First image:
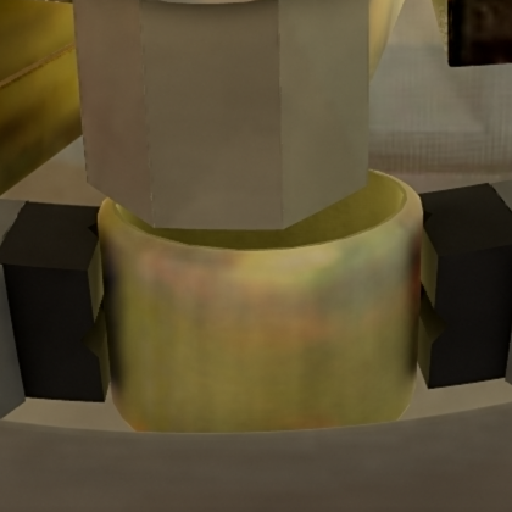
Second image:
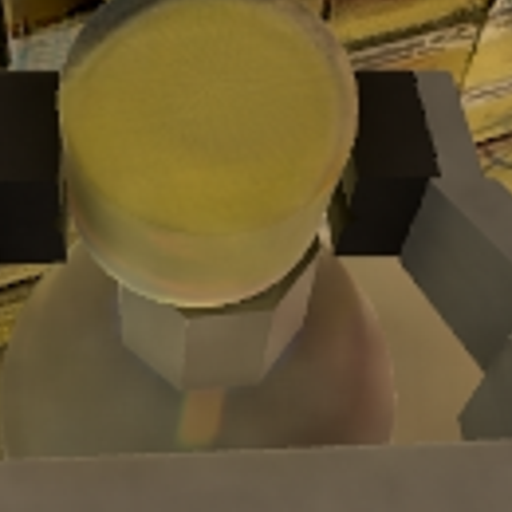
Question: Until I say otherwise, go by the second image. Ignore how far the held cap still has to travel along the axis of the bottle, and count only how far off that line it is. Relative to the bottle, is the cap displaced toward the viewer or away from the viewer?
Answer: Away from the viewer

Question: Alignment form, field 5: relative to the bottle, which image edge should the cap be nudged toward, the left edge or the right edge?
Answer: Right edge

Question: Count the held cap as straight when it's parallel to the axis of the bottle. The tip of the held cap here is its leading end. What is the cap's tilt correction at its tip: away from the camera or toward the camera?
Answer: The tip needs 10° toward the camera.

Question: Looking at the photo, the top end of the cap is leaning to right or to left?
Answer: right
